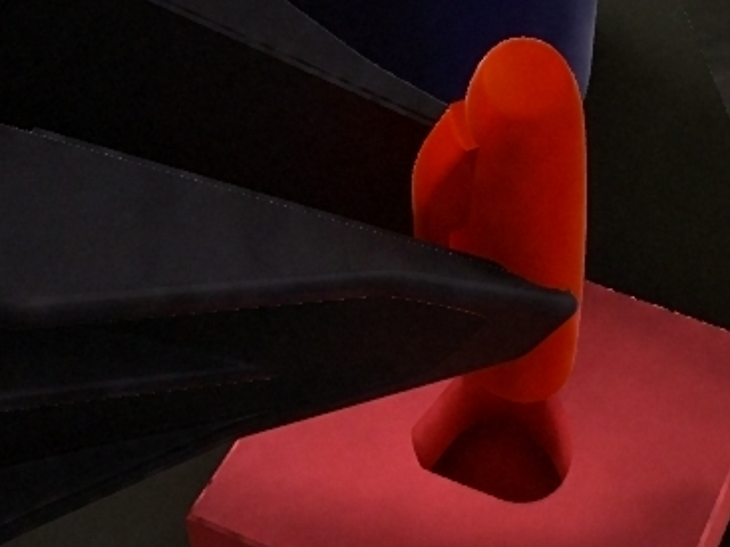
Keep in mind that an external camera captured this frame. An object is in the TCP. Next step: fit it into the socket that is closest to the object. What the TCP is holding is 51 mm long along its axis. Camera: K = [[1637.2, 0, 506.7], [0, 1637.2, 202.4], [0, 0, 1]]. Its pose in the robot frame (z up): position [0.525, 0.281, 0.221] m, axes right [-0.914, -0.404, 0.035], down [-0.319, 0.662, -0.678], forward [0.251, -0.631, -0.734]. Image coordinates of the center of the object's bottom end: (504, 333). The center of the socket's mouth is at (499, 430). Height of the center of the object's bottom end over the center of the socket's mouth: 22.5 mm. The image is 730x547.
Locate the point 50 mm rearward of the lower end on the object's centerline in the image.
(519, 79)

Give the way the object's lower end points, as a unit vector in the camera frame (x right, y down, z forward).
[-0.03, 0.62, 0.78]

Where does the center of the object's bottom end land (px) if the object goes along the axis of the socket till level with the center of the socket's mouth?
(498, 430)

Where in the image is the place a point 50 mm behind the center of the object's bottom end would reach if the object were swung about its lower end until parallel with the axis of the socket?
(518, 55)

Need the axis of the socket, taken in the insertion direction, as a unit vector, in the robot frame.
[0.00, 0.00, -1.00]

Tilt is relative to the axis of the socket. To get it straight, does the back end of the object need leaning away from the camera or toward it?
Away from the camera

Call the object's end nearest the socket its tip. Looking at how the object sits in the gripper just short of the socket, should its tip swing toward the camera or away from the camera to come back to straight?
Its tip should swing 4° toward the camera.

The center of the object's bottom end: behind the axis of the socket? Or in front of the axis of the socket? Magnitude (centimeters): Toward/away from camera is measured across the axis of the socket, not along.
0.00 cm

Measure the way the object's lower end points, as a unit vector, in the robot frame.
[0.03, -0.07, -1.00]

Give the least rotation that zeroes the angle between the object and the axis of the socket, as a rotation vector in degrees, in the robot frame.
[4, 2, 0]
